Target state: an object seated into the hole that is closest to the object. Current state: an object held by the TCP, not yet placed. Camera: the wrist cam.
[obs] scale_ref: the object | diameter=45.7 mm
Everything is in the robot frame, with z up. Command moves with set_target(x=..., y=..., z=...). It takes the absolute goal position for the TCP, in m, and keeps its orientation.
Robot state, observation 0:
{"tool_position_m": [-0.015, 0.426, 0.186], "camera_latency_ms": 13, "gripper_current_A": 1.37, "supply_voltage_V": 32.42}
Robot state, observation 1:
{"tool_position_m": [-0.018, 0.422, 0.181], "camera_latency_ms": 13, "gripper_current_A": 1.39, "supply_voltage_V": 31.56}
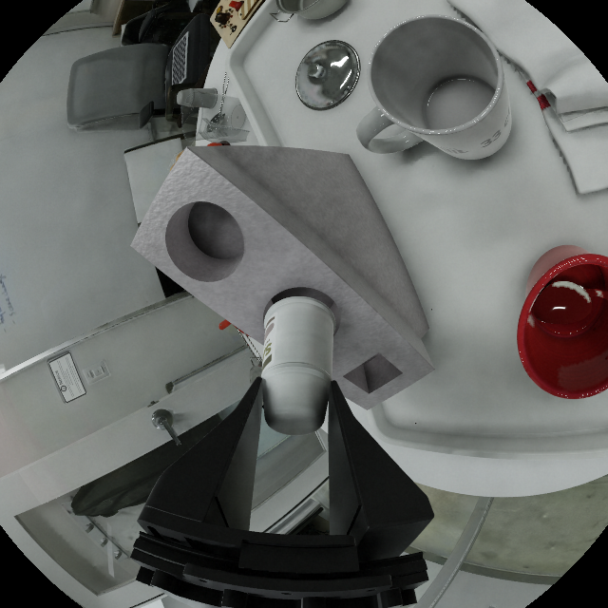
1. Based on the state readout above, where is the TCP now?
[-0.018, 0.422, 0.181]
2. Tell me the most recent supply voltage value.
31.56 V
